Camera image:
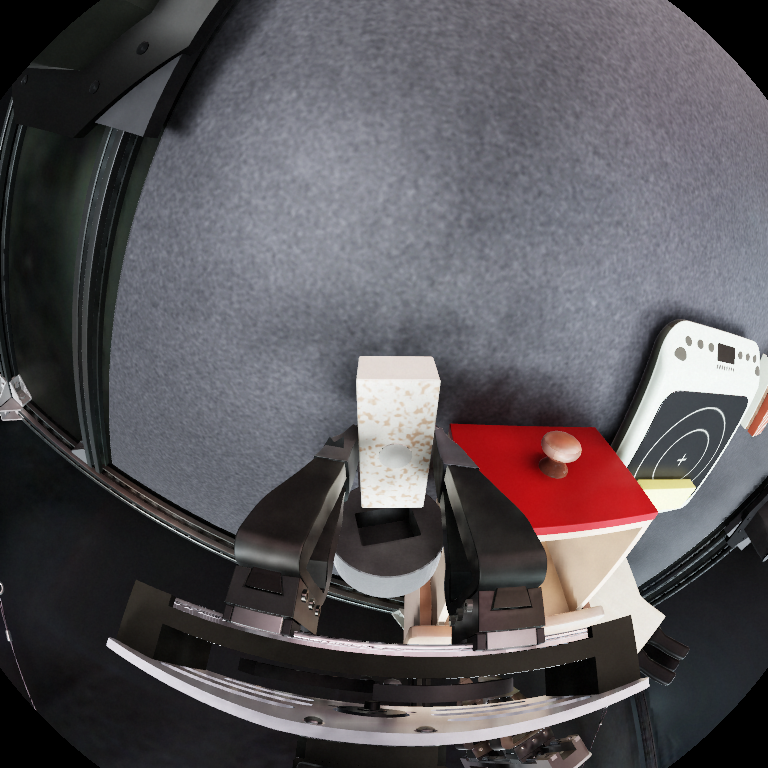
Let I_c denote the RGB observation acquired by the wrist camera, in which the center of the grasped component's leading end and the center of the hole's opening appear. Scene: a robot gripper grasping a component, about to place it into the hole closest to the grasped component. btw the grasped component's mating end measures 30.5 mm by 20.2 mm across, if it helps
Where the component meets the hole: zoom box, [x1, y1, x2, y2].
[290, 330, 590, 630]
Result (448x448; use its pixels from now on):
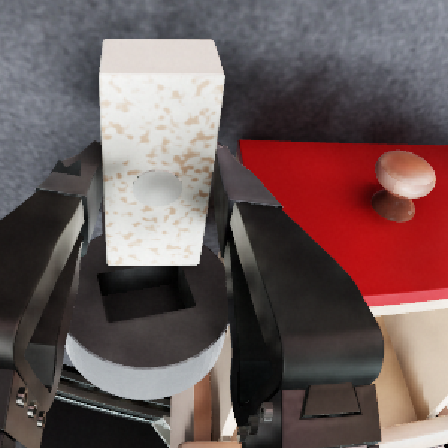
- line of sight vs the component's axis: 40°
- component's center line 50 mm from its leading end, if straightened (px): (158, 128)
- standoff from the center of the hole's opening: 24.8 mm
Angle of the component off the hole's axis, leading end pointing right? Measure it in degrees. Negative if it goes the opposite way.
0
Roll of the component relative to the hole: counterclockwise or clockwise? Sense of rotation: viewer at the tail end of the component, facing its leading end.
clockwise
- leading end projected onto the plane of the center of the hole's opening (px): (150, 284)
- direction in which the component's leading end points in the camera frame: [-0.01, 0.86, 0.51]
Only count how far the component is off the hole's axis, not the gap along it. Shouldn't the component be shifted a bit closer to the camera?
Yes
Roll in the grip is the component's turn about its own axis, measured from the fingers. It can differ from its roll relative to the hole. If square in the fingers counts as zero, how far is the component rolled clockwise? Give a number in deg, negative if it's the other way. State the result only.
-5
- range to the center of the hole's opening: 19.0 cm
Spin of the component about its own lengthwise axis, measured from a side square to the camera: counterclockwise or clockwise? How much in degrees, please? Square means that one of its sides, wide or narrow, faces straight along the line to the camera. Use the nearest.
counterclockwise, 4°
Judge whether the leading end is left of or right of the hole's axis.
right
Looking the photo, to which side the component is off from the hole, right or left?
Right
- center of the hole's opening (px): (145, 290)
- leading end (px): (152, 243)
